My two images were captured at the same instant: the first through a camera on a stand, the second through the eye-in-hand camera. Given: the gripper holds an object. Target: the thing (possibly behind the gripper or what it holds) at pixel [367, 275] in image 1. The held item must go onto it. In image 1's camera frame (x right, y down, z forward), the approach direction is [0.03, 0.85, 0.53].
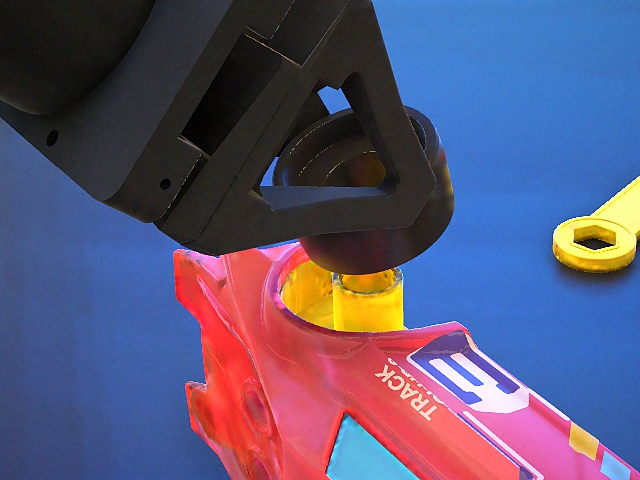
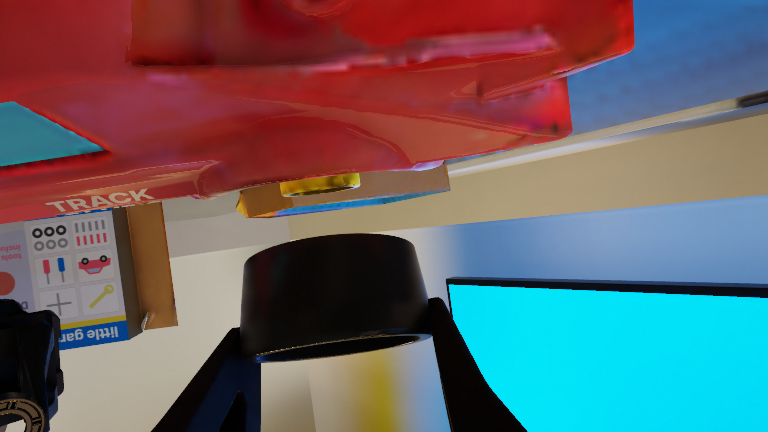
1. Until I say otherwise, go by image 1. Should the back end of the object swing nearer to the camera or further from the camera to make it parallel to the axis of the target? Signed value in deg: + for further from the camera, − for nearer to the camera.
9

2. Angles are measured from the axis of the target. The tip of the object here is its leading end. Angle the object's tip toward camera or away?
toward

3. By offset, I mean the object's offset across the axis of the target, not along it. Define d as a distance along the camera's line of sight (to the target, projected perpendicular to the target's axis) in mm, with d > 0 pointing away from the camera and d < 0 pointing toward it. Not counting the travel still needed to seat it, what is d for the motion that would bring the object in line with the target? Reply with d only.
-1.5

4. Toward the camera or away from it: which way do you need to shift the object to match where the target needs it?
Toward

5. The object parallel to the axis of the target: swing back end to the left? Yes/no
No
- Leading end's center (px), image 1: (377,219)
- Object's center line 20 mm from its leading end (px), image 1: (356,165)
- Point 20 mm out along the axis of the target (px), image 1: (366,215)
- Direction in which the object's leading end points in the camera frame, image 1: [0.31, 0.72, 0.62]
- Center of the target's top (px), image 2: (321,191)
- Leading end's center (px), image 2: (331,259)
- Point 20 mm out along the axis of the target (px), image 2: (331,269)
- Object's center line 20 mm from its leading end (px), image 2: (339,337)
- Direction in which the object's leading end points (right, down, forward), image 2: [-0.13, -0.94, 0.32]
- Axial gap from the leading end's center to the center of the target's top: 17.7 mm
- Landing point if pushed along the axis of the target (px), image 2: (322,192)
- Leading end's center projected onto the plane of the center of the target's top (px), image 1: (378,272)

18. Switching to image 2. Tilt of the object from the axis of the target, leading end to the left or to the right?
Right

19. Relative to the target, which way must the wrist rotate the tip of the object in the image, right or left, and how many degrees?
Left, 2 degrees
